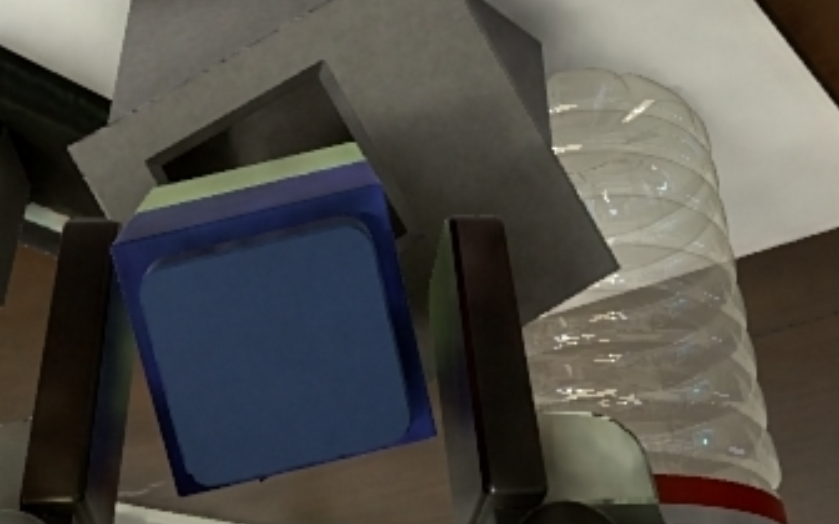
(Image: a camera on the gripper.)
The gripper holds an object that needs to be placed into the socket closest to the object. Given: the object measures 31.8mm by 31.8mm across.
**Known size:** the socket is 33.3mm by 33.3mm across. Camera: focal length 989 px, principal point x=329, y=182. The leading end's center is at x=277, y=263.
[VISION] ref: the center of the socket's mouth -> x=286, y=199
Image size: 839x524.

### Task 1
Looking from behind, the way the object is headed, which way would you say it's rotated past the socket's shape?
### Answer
Clockwise.

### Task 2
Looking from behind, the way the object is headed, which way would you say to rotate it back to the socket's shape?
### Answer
Counterclockwise.

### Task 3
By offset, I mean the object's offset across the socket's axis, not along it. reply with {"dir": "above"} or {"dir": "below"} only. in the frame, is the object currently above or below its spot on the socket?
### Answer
{"dir": "below"}

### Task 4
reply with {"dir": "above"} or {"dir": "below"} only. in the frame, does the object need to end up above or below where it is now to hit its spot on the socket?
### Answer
{"dir": "above"}

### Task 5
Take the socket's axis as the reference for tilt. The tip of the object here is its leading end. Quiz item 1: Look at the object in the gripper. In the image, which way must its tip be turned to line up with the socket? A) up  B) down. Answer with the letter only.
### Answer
B

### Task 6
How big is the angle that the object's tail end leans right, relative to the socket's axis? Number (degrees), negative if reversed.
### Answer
0.1

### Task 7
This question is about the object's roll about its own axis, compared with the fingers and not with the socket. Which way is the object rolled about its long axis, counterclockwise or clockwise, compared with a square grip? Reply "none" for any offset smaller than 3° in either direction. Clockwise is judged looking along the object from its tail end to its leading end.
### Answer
counterclockwise
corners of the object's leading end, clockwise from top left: x=150, y=188, x=355, y=140, x=399, y=335, x=202, y=382
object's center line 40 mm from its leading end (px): x=277, y=349
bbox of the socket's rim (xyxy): [143, 58, 426, 341]
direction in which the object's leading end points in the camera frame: [-0.05, -0.17, 0.98]
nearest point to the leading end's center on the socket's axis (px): x=286, y=198
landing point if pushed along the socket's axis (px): x=277, y=261
